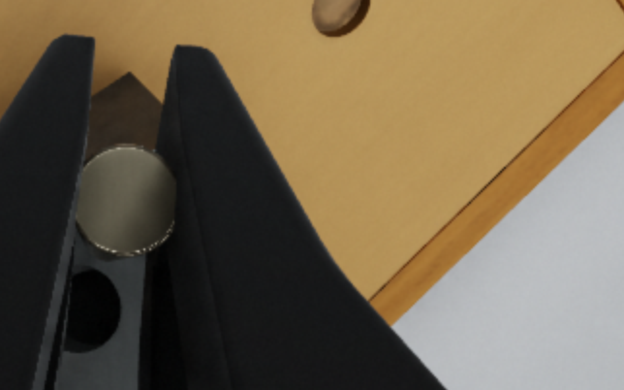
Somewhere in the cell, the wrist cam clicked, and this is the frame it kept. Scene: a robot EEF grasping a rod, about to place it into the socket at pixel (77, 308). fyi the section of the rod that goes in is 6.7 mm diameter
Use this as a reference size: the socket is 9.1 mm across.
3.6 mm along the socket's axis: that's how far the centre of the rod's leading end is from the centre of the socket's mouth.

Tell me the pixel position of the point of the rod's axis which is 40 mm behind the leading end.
(125, 199)
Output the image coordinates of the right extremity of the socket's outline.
(121, 308)
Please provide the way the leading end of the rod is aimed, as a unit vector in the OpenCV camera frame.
[0.02, 0.07, 1.00]
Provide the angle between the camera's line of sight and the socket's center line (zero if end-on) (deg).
5°
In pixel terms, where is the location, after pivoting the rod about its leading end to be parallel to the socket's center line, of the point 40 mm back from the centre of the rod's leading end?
(75, 206)
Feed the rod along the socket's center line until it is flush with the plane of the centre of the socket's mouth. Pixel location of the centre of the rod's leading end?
(109, 238)
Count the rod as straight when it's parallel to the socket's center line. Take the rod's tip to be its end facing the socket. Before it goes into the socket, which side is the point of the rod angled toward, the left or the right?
It's angled toward the left.
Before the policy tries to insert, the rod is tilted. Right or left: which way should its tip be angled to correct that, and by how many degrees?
Right, 5 degrees
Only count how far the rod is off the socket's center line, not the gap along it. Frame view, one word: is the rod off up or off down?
up
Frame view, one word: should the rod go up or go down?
down
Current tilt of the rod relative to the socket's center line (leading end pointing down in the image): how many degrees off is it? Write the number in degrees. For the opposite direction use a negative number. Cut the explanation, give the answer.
1
